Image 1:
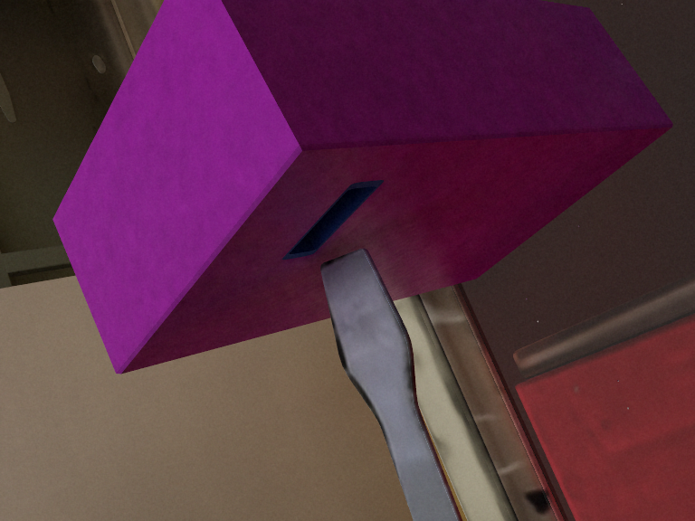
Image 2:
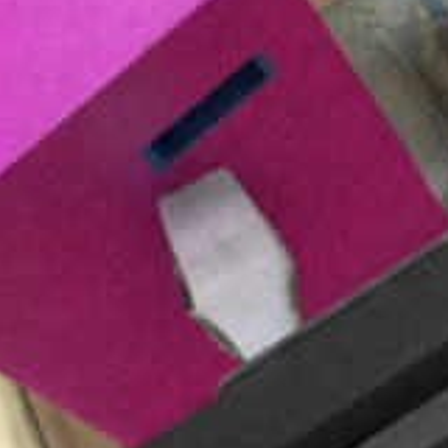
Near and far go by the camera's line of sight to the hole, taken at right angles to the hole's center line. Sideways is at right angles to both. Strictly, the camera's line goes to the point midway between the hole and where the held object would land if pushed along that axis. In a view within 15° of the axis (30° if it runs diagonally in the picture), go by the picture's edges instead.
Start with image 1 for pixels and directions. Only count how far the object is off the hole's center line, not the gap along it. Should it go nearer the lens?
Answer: Yes

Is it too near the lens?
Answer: No

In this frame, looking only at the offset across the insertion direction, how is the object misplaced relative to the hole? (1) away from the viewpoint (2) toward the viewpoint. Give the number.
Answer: 1

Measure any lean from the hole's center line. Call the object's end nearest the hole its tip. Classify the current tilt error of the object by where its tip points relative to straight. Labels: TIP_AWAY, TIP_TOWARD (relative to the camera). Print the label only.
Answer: TIP_TOWARD

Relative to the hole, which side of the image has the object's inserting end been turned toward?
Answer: Right

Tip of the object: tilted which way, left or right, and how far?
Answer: 8° to the right

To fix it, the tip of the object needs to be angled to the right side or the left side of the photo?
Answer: It needs to be angled to the left side.
